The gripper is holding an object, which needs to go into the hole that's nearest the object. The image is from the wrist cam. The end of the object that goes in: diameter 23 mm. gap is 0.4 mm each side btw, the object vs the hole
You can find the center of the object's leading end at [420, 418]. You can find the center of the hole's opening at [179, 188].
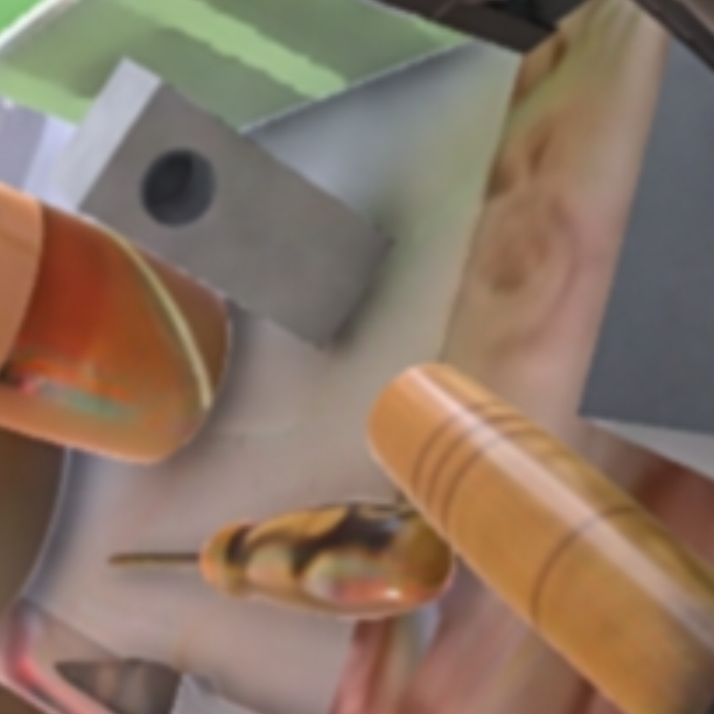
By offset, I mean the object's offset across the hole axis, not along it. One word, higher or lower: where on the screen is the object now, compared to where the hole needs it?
higher
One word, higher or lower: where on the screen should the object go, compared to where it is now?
lower
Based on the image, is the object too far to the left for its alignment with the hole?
Yes
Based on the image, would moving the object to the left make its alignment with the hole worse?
Yes
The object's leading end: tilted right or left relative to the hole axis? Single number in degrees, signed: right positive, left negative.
1
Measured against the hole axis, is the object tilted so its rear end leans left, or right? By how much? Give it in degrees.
1° left
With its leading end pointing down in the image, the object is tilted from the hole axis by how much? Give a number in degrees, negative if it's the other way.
1
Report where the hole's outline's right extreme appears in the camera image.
[217, 181]
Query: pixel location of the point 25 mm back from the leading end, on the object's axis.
[498, 488]
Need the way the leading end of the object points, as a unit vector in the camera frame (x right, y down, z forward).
[-0.45, -0.42, 0.79]
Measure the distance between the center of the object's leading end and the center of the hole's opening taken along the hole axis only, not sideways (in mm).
161.4
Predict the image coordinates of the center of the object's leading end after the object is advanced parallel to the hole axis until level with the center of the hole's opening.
[138, 171]
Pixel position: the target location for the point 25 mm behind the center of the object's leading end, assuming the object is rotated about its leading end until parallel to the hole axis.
[501, 489]
